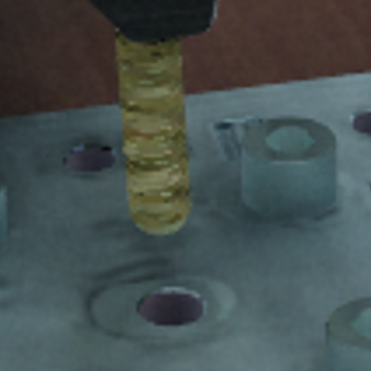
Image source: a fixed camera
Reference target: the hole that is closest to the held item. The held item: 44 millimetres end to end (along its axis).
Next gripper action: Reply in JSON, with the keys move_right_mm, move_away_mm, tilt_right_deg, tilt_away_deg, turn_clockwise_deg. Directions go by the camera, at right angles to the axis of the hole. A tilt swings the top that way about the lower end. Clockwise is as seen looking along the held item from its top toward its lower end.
{"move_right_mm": 1.2, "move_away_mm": -8.4, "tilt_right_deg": 2, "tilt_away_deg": 6, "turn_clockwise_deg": 0}

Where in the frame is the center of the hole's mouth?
[171, 306]

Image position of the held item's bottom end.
[160, 219]

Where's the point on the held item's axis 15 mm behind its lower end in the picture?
[153, 124]

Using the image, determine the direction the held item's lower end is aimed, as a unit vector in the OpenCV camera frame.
[0.06, 0.77, 0.63]

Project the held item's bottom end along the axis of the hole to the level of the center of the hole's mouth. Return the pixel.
[161, 271]
